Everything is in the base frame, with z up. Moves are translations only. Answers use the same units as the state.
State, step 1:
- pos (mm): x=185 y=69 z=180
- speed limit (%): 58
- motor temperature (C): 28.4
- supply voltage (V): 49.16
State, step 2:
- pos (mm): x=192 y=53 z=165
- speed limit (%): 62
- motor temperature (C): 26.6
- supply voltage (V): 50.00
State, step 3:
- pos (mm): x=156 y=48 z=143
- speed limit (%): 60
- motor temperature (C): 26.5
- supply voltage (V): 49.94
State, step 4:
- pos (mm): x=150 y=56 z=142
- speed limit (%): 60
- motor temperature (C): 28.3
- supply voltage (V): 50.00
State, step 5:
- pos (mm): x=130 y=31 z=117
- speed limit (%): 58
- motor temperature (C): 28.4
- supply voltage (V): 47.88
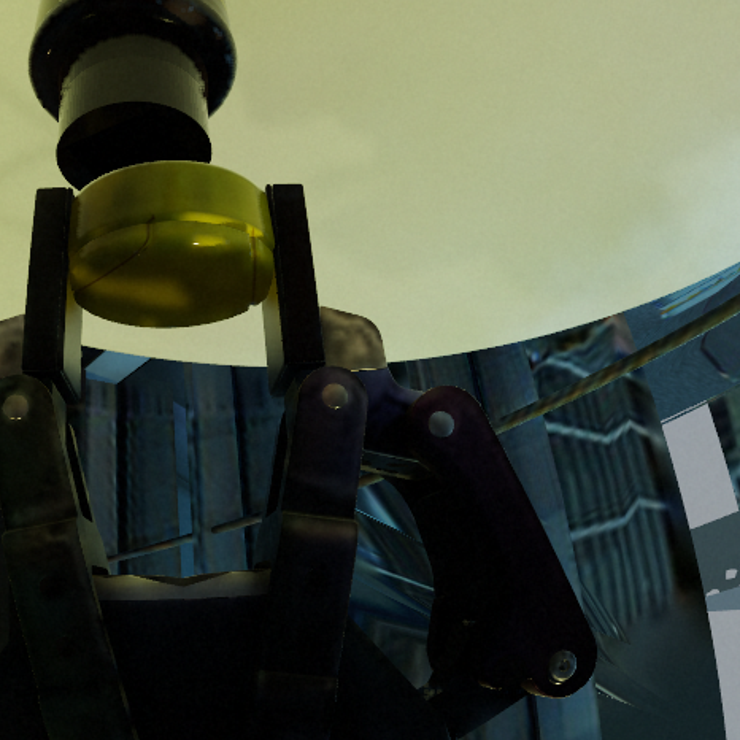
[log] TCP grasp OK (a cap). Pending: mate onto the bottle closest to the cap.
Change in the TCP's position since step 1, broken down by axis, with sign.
x=-55 y=-38 z=-63
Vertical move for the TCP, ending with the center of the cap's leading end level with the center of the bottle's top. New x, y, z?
x=130 y=31 z=102
